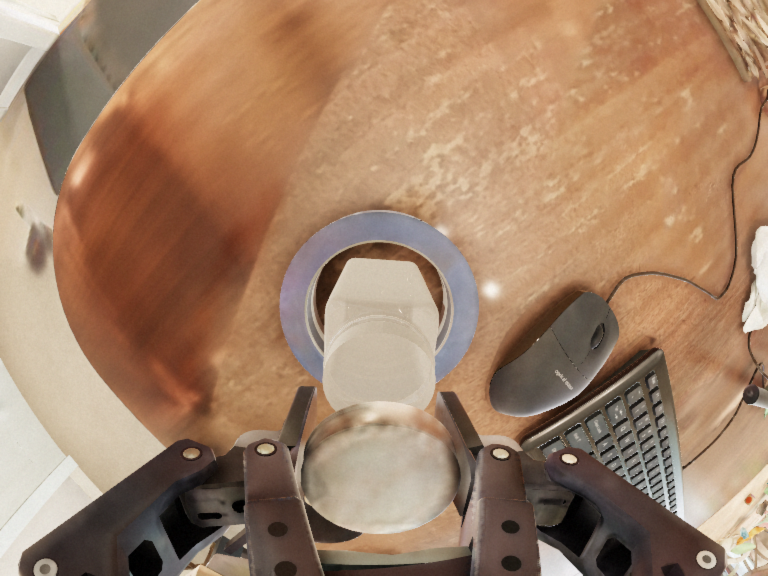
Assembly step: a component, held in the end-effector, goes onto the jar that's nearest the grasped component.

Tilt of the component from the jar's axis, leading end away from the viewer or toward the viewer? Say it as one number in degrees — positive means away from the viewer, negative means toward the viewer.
4
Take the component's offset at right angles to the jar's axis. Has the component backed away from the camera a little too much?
Yes
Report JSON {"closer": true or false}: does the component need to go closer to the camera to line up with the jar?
{"closer": true}
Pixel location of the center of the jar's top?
(378, 385)
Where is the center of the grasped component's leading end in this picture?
(380, 464)
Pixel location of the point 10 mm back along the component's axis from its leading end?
(380, 486)
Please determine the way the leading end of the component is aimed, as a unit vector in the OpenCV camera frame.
[-0.02, -0.20, 0.98]
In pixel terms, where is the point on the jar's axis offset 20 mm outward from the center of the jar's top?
(378, 423)
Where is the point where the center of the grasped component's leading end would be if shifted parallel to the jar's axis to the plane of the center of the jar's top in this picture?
(380, 426)
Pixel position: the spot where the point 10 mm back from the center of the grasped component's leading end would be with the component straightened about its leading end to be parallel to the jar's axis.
(380, 488)
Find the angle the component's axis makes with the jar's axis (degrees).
4
